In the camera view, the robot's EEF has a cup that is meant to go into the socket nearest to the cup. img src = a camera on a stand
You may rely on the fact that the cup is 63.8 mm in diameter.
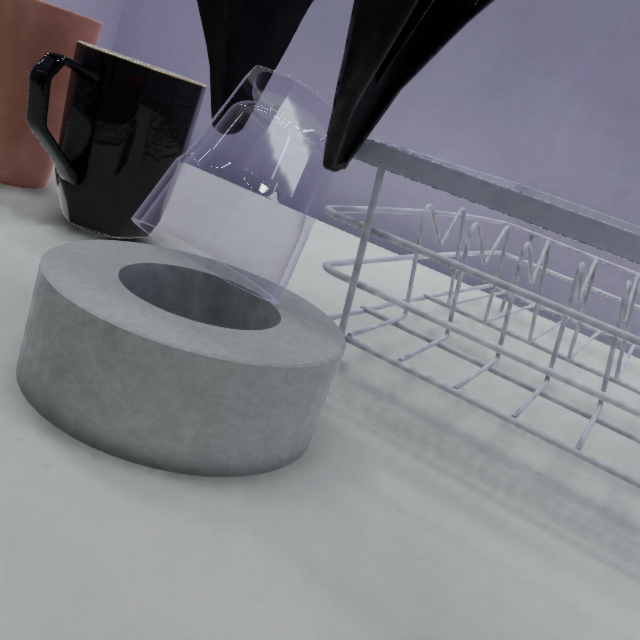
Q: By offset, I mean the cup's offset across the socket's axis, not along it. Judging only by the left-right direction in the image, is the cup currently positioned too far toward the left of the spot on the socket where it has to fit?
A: Yes
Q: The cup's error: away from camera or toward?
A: Toward the camera.
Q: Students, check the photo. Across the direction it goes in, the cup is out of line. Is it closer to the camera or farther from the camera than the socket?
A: Closer
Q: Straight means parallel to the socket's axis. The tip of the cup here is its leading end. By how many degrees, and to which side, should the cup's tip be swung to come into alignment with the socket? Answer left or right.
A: 13.2 degrees, right
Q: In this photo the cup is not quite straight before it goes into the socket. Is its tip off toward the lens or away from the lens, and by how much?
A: Toward the lens, 19.6°
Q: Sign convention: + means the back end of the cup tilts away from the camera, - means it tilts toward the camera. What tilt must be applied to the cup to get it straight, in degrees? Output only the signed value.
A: -19.6
